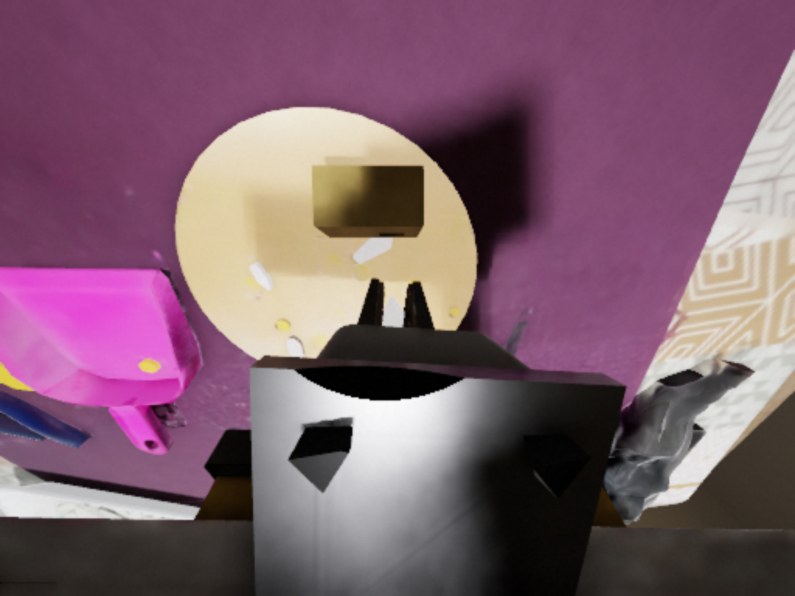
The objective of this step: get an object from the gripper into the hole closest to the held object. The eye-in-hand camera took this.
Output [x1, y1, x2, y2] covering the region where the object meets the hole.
[300, 170, 460, 330]
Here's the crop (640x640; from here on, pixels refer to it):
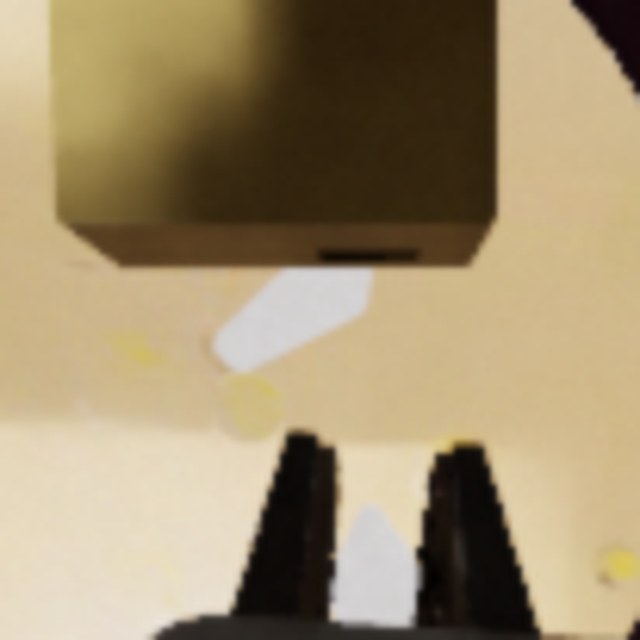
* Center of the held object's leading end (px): x=369, y=504
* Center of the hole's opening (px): x=368, y=255
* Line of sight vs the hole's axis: 78.3°
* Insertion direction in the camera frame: [-0.01, -1.00, -0.06]
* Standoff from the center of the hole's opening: 34.6 mm
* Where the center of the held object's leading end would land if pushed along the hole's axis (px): x=366, y=241
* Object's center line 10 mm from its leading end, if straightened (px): x=370, y=578
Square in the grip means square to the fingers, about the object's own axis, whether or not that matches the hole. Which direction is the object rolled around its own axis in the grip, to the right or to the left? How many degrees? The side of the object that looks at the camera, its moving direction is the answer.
Can't tell exactly from this view: probably between 26.0° left and 7.0° right. I'd look again from closer, or from another side.
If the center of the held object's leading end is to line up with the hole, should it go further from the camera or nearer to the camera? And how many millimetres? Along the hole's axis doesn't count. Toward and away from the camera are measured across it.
Can't tell exactly from this view: somewhere between 5.0 mm further and 23.0 mm further. I'd look again from closer, or from another side.
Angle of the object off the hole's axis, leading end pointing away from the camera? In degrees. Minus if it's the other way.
-1.3
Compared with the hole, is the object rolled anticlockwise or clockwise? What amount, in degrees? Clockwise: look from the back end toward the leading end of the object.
Can't tell exactly from this view: somewhere between 15.0° clockwise and 17.0° anticlockwise. I'd look again from closer, or from another side.
